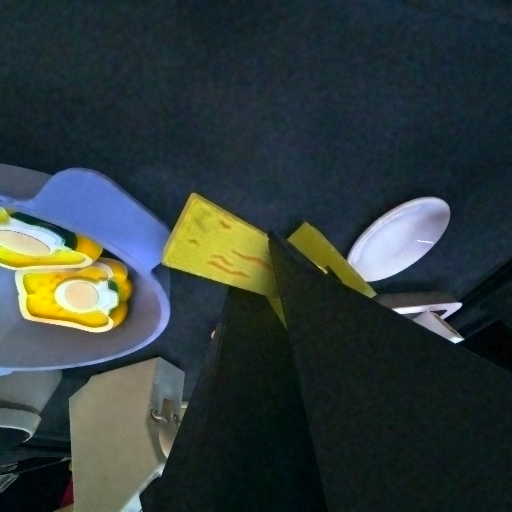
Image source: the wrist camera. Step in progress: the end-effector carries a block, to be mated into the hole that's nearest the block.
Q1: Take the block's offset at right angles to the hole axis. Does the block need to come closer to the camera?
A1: Yes.
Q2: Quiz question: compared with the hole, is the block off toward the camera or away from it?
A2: Away from it
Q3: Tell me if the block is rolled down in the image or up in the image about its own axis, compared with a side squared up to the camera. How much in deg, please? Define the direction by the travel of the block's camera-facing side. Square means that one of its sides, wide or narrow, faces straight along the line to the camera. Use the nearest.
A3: Down, 17°
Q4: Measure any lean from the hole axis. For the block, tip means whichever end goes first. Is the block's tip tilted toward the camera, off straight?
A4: Yes.
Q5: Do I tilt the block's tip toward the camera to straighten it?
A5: No.
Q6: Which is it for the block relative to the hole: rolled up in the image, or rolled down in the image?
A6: Up
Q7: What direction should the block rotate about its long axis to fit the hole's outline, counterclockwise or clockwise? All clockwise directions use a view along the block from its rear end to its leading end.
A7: Clockwise
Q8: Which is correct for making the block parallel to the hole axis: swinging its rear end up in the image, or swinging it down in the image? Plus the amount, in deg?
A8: Down, 4°
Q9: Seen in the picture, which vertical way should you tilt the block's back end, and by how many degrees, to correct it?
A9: Down, 4°
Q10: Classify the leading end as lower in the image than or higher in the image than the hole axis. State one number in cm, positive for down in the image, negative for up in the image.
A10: -0.04
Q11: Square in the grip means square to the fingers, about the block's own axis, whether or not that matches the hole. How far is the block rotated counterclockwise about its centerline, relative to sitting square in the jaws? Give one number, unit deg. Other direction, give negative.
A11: 15
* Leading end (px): x=308, y=284
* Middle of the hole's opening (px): x=316, y=287
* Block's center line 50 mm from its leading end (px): x=238, y=253
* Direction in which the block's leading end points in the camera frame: [0.76, 0.35, 0.55]
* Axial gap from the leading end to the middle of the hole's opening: 0.50 cm
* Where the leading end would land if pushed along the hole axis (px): x=312, y=285
